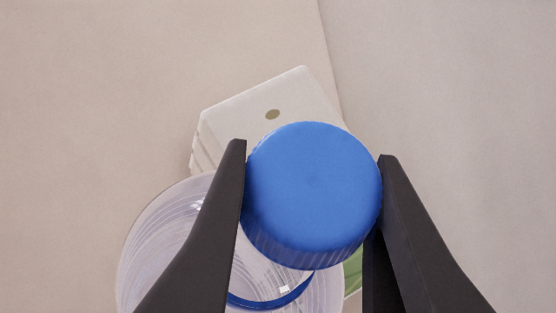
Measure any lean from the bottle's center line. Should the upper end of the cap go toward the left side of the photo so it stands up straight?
No
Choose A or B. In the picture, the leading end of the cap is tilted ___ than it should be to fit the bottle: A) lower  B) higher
A
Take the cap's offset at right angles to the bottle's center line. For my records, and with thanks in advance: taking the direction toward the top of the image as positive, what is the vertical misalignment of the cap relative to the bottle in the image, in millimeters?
+5.7 mm
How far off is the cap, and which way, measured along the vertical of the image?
5.7 mm toward the top
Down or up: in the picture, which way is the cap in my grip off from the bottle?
up
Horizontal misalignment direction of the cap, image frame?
right
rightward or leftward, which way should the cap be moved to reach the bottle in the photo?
leftward
